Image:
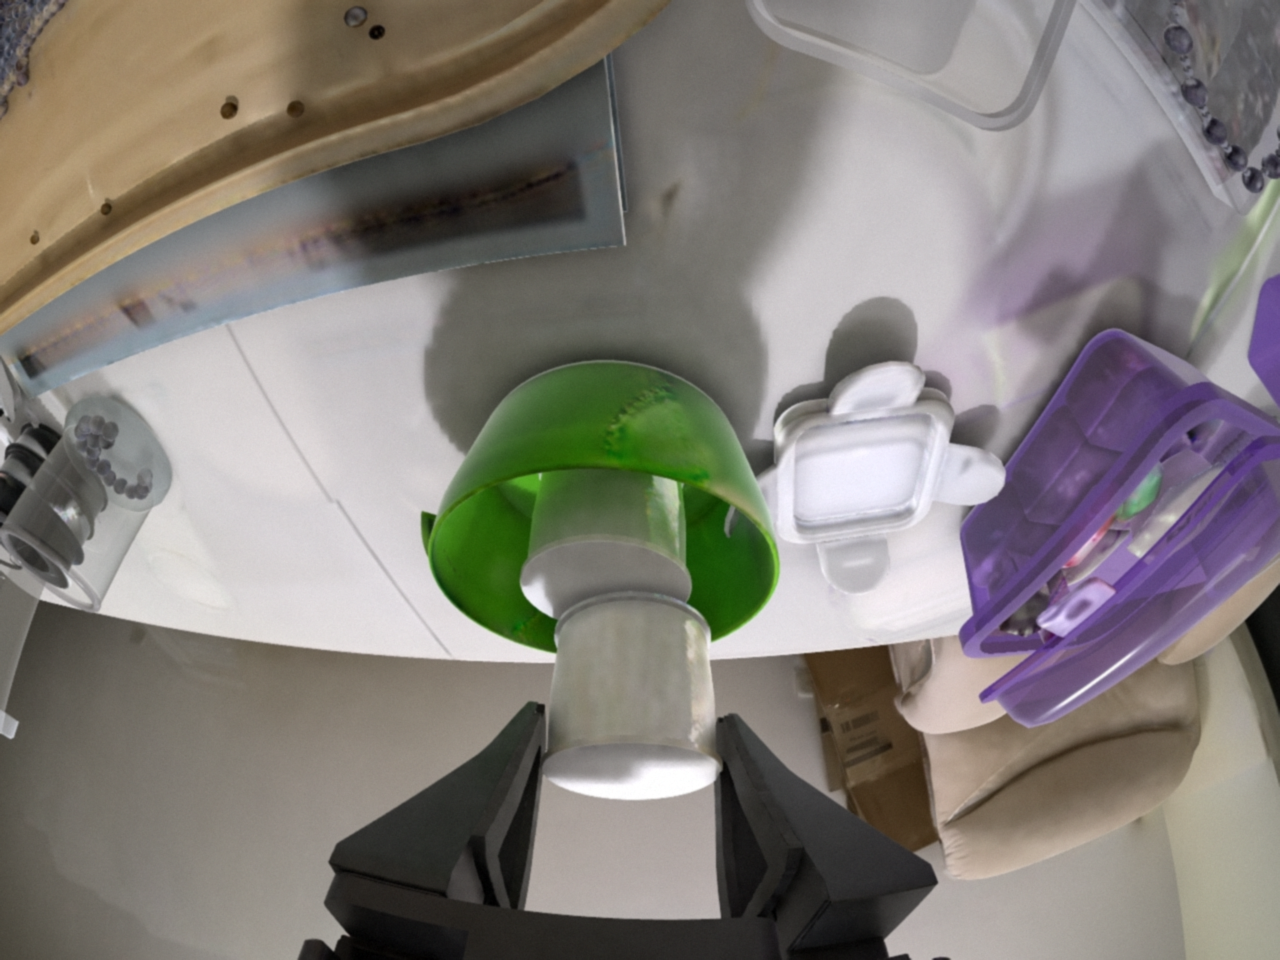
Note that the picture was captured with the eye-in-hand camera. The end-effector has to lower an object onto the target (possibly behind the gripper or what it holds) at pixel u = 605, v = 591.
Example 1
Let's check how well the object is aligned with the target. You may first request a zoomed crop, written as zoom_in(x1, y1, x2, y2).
zoom_in(450, 430, 830, 810)
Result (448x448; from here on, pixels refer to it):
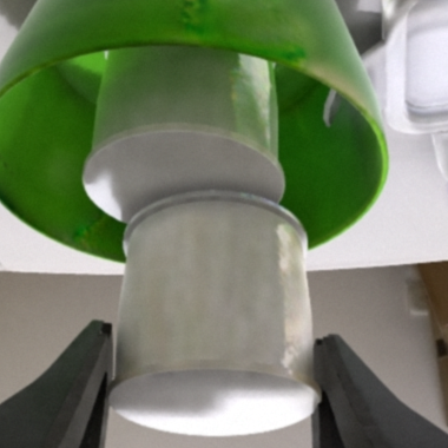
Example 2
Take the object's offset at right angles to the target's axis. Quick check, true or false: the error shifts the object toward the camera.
False
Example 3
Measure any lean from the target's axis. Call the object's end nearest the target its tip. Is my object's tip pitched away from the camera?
Yes.
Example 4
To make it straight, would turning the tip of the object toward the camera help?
Yes
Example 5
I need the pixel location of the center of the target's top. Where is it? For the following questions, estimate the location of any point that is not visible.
[182, 190]
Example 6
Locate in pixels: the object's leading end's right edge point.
[306, 246]
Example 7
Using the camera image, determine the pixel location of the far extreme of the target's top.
[183, 236]
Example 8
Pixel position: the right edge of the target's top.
[285, 193]
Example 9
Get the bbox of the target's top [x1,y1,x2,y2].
[81, 130, 283, 236]
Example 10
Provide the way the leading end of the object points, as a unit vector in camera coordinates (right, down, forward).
[0.00, -0.65, 0.76]
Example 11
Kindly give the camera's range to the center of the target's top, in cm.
15.8 cm
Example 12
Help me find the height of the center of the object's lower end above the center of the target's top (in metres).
0.0039
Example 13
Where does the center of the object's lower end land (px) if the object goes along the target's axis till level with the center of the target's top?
[215, 232]
